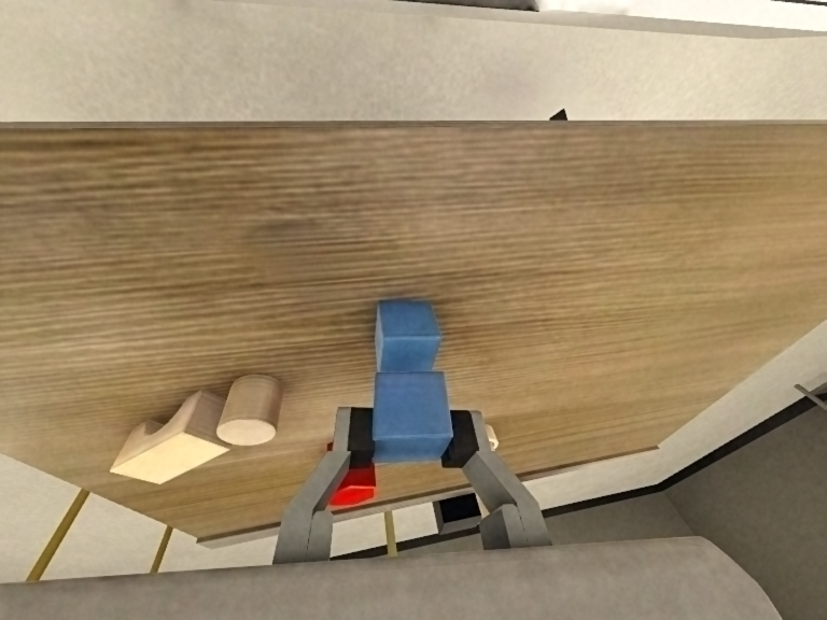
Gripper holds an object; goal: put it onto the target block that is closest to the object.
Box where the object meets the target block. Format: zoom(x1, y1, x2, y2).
zoom(310, 290, 520, 500)
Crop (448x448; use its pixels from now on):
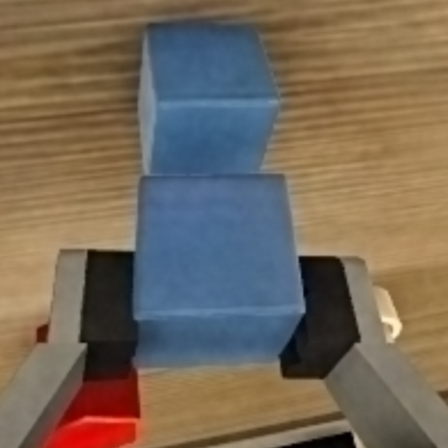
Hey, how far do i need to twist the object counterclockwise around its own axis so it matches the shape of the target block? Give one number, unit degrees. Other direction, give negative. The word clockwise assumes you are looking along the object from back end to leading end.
-4
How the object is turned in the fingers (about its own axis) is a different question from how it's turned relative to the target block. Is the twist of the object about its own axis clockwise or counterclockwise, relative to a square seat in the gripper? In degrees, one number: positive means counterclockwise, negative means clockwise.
+6
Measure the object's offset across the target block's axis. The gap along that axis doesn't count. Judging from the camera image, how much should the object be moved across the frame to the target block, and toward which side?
3.4 mm toward the right
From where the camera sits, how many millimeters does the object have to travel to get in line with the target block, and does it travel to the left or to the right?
3.4 mm, to the right
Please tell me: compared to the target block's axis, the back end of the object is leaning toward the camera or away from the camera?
Away
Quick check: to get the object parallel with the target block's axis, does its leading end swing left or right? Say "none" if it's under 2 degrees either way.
Left
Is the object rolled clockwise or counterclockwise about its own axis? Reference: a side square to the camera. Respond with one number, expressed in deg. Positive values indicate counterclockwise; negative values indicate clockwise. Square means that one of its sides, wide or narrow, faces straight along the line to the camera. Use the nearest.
-6
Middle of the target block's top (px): [211, 147]
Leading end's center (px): [208, 206]
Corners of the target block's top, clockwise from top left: [156, 105], [284, 102], [258, 183], [145, 189]
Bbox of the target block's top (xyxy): [145, 102, 284, 189]
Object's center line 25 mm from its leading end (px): [214, 328]
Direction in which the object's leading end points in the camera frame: [-0.06, -0.72, 0.69]
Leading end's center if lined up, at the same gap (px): [224, 203]
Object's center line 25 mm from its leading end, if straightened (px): [230, 322]
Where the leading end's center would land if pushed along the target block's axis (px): [197, 150]
